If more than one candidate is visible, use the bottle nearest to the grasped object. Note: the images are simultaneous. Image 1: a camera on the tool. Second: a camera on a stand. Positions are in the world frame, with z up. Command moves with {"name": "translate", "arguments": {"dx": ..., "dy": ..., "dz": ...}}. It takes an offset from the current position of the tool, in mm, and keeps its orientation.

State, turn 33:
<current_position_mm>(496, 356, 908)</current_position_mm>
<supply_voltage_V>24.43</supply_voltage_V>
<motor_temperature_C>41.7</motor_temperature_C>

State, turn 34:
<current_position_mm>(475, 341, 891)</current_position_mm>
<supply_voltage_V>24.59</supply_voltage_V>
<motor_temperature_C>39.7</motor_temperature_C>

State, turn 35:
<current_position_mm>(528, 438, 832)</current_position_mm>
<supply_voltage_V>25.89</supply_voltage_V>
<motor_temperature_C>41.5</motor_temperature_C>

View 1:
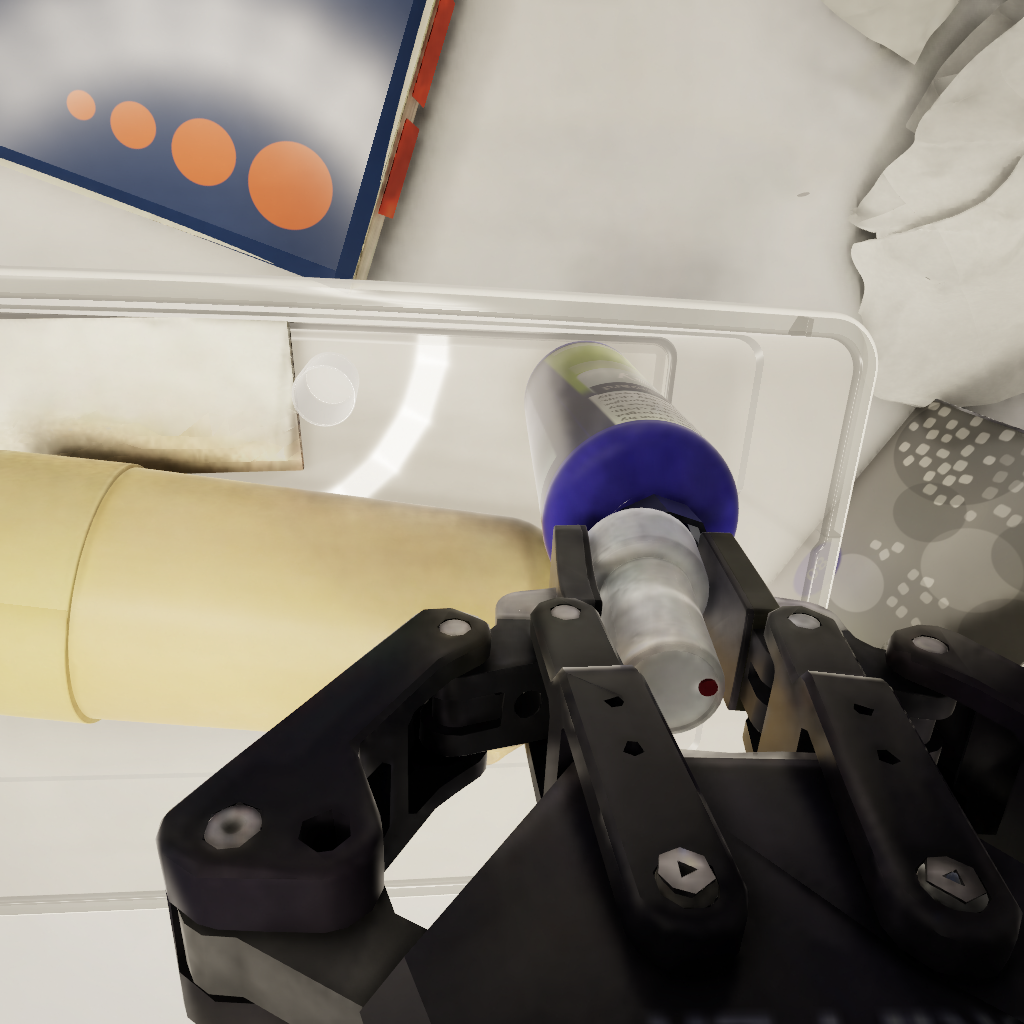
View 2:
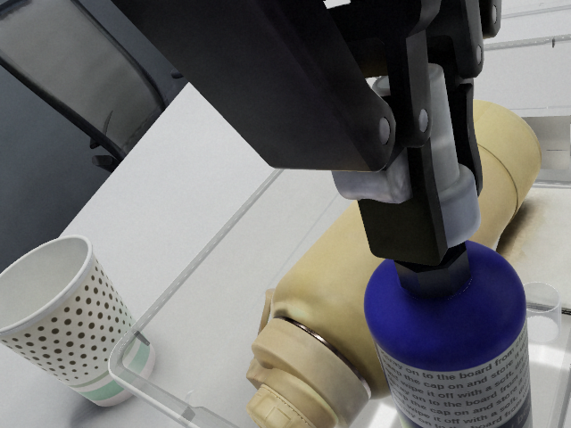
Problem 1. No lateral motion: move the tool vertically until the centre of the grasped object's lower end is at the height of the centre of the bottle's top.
{"name": "translate", "arguments": {"dx": 0, "dy": 0, "dz": -2}}
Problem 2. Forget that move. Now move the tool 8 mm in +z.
{"name": "translate", "arguments": {"dx": 0, "dy": 0, "dz": 8}}
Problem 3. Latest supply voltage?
25.89 V
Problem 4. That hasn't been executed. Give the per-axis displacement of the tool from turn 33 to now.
(32, 82, -76)
